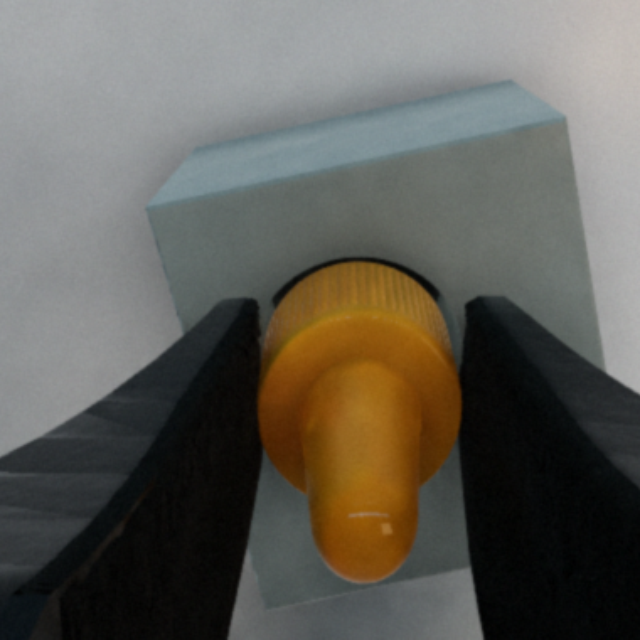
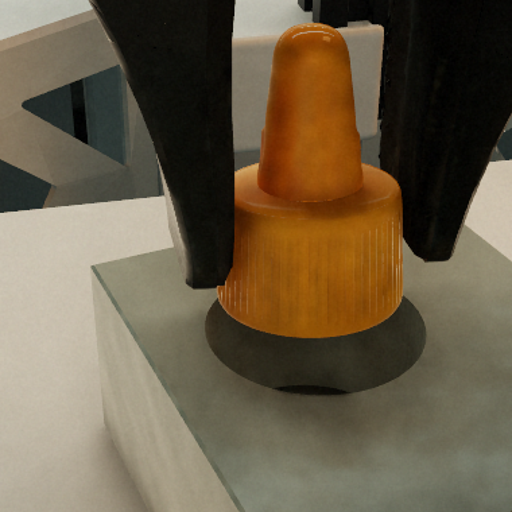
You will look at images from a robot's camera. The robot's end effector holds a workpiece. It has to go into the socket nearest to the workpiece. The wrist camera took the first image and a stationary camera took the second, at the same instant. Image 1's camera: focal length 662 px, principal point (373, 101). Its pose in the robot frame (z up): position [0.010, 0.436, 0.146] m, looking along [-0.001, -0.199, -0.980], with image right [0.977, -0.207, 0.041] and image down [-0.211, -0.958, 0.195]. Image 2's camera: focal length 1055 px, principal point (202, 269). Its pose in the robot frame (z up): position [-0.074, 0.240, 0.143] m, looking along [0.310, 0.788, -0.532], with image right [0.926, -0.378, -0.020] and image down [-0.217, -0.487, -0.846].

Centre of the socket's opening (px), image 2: (314, 325)

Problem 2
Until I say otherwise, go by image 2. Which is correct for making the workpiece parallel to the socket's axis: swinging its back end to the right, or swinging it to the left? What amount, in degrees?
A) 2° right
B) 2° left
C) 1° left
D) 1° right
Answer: A

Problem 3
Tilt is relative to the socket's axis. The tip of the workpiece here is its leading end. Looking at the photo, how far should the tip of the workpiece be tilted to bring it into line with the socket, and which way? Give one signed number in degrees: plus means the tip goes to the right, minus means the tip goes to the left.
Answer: -2°
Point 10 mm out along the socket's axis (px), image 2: (316, 276)
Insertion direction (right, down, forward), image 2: [0.02, 0.85, 0.53]

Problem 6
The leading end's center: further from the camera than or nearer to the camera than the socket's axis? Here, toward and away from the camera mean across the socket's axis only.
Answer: Further

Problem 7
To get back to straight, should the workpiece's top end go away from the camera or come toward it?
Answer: Toward

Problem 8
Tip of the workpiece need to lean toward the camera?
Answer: No
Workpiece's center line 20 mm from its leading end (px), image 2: (309, 184)
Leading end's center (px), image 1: (357, 349)
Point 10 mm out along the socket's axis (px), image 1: (358, 389)

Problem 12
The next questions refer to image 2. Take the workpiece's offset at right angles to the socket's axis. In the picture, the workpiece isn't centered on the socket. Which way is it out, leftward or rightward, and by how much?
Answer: Leftward, 1.2 mm

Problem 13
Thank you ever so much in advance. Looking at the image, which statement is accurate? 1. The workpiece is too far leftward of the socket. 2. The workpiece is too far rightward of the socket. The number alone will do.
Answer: 1
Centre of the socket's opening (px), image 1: (357, 354)
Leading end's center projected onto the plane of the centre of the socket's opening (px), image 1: (356, 336)
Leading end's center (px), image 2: (308, 293)
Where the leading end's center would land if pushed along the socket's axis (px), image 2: (308, 314)
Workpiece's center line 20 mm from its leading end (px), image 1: (359, 414)

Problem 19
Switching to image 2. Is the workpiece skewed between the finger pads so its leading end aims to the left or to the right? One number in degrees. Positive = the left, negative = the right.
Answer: 0
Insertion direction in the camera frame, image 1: [-0.04, -0.20, 0.98]

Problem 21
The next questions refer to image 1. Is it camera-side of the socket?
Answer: Yes.
